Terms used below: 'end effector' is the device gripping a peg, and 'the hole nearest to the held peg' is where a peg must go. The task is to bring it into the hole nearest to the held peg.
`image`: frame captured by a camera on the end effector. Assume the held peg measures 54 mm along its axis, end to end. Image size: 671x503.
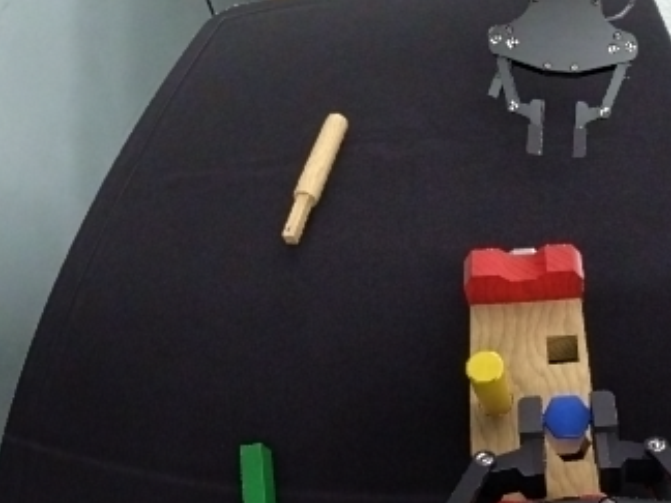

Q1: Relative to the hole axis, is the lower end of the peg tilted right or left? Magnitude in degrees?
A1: 1° left
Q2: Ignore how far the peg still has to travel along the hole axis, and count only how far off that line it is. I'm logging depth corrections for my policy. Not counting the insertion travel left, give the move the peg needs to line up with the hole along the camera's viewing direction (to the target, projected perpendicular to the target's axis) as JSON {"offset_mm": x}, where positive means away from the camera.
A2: {"offset_mm": 2.0}
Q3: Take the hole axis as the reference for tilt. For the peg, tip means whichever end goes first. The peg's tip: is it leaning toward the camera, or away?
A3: away
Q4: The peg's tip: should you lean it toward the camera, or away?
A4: toward
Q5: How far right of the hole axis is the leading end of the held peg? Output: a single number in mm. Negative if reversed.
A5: -2.9
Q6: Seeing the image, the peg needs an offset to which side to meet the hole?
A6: The right
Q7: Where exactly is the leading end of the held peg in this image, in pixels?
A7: (565, 437)
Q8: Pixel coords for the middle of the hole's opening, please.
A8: (571, 445)
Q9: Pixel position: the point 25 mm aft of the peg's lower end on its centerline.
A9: (566, 428)
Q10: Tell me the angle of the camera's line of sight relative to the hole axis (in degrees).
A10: 15
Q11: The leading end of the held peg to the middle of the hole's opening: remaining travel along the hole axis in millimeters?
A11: Unclear at this size: roughly 1 to 28 mm. A closer look would settle it.
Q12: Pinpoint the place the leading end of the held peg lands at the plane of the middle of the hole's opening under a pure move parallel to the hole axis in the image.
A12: (565, 449)
